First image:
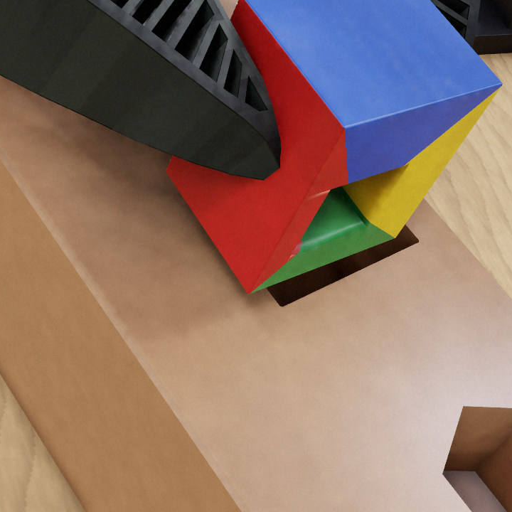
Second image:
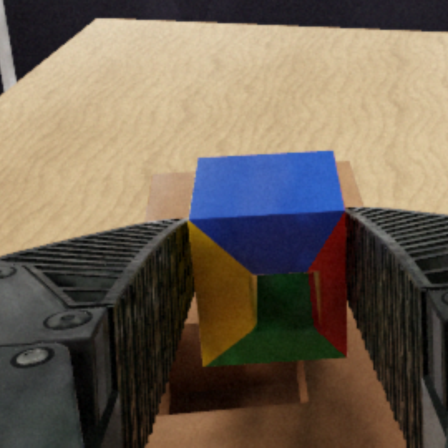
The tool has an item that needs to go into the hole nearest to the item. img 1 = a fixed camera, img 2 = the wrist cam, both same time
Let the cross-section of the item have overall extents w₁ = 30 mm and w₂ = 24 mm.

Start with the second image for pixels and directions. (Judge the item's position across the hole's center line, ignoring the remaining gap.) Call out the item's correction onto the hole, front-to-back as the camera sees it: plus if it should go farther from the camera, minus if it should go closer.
-1.3 mm

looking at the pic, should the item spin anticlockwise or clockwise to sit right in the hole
anticlockwise

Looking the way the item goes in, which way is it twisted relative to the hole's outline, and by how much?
Clockwise, 2.8°

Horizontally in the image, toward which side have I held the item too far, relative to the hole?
The right.

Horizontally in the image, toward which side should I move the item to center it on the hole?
The left.
